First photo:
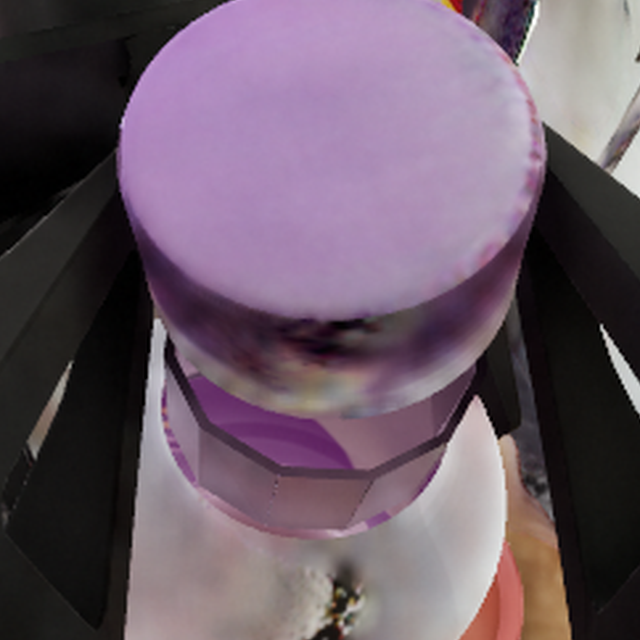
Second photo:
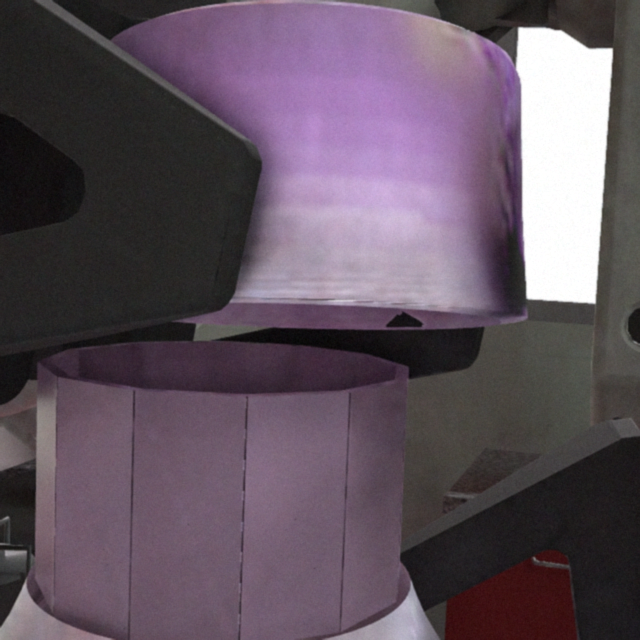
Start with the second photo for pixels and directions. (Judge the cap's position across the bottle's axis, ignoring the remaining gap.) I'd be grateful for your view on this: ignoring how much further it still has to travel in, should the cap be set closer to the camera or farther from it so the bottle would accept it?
farther
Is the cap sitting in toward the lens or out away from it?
in
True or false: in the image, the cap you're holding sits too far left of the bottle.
False
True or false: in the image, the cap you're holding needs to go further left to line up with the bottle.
True
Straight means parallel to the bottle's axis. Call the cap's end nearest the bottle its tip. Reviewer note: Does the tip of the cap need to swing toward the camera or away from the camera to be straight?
The tip needs to swing 9.3° away from the camera.
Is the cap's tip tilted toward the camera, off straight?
Yes.
